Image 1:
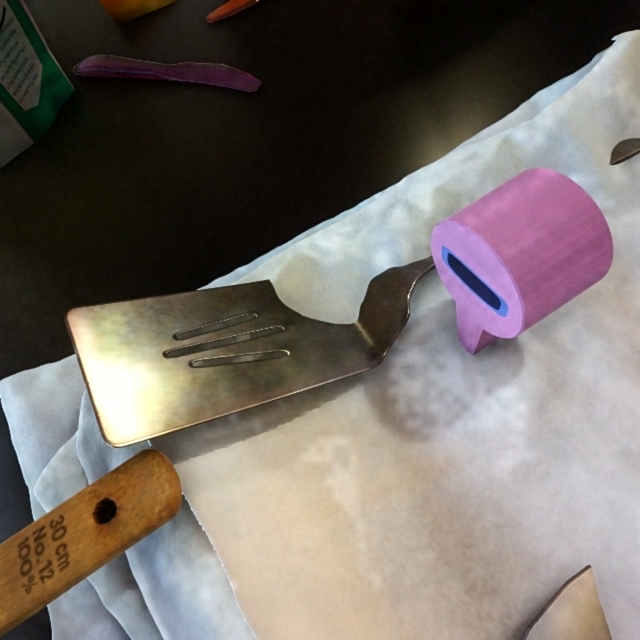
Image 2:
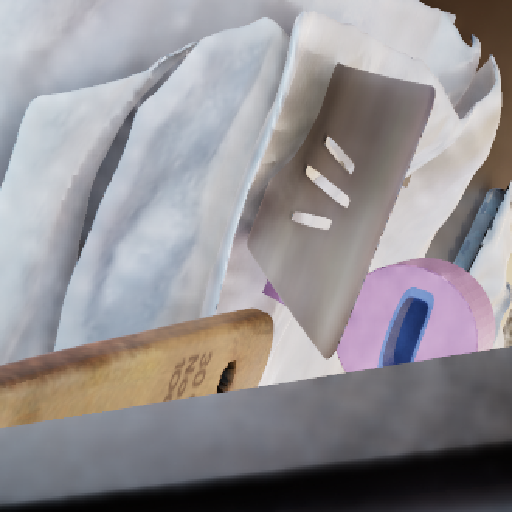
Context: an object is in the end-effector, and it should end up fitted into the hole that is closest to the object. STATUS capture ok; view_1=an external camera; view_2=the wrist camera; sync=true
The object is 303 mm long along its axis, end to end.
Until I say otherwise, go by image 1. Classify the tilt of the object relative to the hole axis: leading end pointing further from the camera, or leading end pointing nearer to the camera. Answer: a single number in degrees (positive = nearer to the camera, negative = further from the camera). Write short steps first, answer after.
If it were straight, the object would be seen about 106° from end-on
It's seen about 108° from end-on
Its rear end leans 108 - 106 = 2° further from the camera, so its leading end points nearer to the camera
=> 2

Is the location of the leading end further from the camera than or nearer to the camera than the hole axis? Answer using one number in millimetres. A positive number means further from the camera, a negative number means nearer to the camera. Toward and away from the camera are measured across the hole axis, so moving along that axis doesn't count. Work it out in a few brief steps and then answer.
Image 1: leading end at (173, 473), hole at (472, 281)
Image 2: leading end at (252, 358), hole at (403, 336)
Let g be the gap along the axis, d the offset away from image 1's camera, and s the offset downward in image 1
s ≈ -0.3 mm
In image 1 it looks 97.5 mm out along the axis: 0.91 g + 0.42 d = 97.5
In image 2 it looks -10.2 mm across the axis (down is positive): -0.97 d + 0.23 s = -10.2
Solving: g = 102.3 mm, d = 10.4 mm
=> 10.4
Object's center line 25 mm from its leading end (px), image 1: (96, 524)
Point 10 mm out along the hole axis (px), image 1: (445, 299)
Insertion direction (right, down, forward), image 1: [0.84, -0.53, 0.13]
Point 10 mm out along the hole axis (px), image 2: (395, 341)
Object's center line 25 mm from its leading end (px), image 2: (200, 376)
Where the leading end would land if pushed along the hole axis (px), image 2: (378, 307)
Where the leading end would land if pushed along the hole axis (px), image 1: (459, 288)

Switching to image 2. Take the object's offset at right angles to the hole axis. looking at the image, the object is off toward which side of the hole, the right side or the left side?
the left side

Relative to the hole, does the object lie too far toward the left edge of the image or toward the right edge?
It lies too far toward the left edge.
